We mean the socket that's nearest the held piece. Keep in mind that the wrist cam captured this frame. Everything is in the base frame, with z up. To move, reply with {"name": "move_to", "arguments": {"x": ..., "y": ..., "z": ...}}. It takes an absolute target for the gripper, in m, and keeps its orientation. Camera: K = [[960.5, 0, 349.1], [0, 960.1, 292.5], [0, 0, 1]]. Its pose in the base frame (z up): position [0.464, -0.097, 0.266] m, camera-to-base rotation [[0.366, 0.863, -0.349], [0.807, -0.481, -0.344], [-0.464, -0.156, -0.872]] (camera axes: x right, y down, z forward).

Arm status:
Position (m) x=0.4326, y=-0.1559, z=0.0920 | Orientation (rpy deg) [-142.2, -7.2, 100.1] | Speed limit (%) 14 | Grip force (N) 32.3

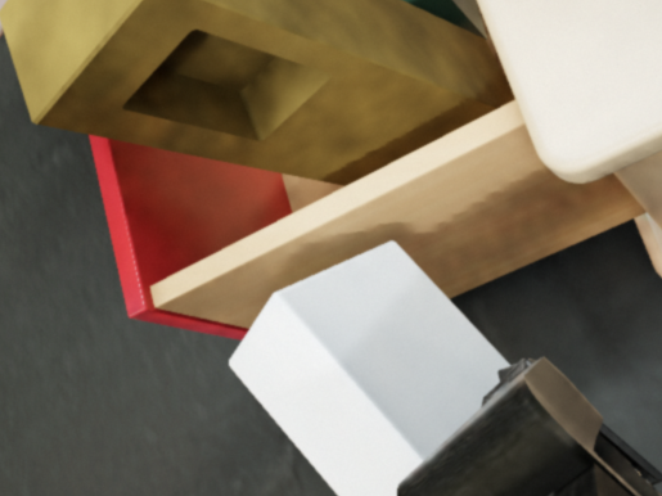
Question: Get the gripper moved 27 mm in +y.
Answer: {"name": "move_to", "arguments": {"x": 0.4326, "y": -0.1289, "z": 0.0920}}
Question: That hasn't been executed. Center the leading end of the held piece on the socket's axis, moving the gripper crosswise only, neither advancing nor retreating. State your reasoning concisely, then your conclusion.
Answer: Now at x=0.4326, y=-0.1559, z=0.0920
Move by x=0.0000, y=0.0021, z=0.0031
x: 0.4326 + 0.0000 = 0.4326
y: -0.1559 + 0.0021 = -0.1538
z: 0.0920 + 0.0031 = 0.0951
Answer: {"name": "move_to", "arguments": {"x": 0.4326, "y": -0.1538, "z": 0.0951}}
